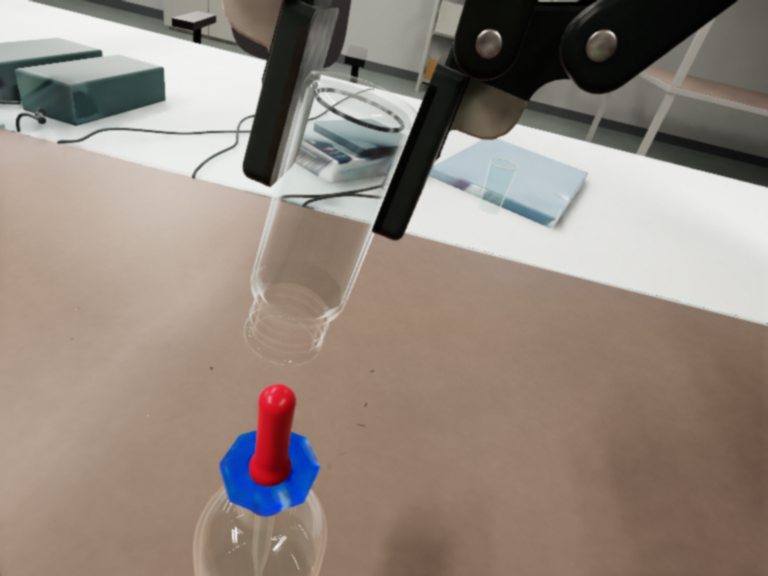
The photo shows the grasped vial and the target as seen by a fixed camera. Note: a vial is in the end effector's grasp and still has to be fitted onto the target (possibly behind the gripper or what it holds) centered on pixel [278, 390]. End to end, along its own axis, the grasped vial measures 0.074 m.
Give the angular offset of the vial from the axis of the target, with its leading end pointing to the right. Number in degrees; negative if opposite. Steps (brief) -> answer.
Leading end at (282, 338)
50 mm back along its center line: (332, 190)
If it were straight, that would be at (299, 182)
The difference has a component of 33.9 px to the right
At about 4.17 px/mm, that's 33.9 / 4.17 = 8.1 mm
Its rear end leans asin(8.1 / 50) = 9° that way, so its leading end points to the left
Final answer: -9
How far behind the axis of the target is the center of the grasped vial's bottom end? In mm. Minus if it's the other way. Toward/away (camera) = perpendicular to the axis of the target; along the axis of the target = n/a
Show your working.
Leading end at (282, 338), target at (278, 390)
Gap along the axis ≈ 27.6 mm
Pushed straight on, it lands at (276, 401)
Its miss has a component of 10.7 px toward the viewer
Scale that way ≈ 2.28 px/mm
Offset = 10.7 / 2.28 = 4.7 mm
Final answer: -4.7
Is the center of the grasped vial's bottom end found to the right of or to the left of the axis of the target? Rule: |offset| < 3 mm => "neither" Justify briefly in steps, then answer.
Leading end at (282, 338), target at (278, 390)
Gap along the axis ≈ 27.6 mm
Pushed straight on, it lands at (276, 401)
Its miss has a component of 1.5 px to the left
Scale that way ≈ 3.06 px/mm
Offset = 1.5 / 3.06 = 0.5 mm
Final answer: neither
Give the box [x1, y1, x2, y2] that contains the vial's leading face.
[242, 312, 320, 367]
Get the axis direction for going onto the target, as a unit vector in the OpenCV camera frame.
[-0.20, 0.81, 0.55]
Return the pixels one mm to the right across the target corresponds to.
3.0
